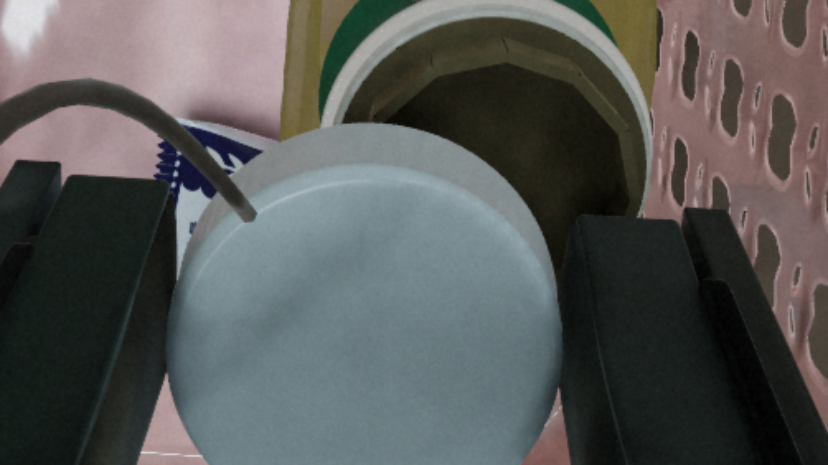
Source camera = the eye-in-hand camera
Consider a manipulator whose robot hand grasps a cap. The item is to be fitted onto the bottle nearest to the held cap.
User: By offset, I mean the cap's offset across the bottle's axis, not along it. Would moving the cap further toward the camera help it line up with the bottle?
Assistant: Yes

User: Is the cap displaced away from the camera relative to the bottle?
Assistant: Yes

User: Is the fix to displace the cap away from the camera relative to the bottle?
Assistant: No

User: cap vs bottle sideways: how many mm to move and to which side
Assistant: 15.1 mm, right

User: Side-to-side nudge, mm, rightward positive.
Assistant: 15.1 mm
